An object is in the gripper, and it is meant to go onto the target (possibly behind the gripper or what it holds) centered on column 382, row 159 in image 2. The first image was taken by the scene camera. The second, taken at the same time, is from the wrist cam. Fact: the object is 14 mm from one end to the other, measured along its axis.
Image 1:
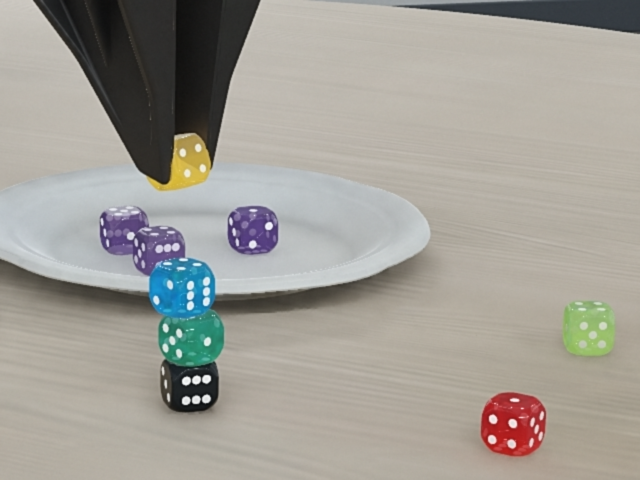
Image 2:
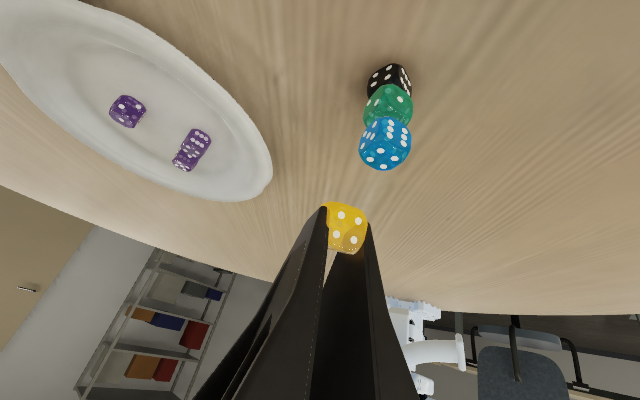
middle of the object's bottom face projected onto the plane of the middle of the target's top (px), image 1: (181, 253)
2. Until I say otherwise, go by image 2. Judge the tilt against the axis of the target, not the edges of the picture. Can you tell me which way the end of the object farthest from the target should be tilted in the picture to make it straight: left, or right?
Right
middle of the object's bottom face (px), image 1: (182, 186)
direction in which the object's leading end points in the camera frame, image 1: [0.21, 0.97, 0.14]
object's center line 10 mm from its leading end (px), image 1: (174, 151)
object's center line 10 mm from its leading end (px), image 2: (335, 237)
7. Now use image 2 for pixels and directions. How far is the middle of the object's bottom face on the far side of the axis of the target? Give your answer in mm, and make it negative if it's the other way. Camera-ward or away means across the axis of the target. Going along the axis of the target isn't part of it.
4.1
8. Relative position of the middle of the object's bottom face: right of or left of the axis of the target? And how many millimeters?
left, 10.0 mm
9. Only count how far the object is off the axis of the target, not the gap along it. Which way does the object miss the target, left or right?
left
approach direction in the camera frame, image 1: [-0.03, 0.96, 0.28]
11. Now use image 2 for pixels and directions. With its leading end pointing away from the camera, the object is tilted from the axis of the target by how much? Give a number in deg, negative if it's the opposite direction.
-15
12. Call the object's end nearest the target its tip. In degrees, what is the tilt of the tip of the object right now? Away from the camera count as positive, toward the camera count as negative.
-15°
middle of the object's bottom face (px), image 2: (343, 208)
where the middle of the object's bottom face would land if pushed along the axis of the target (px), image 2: (353, 162)
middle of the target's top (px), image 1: (182, 263)
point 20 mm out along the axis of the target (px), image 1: (183, 195)
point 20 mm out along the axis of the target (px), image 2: (375, 208)
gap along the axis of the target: 19.8 mm
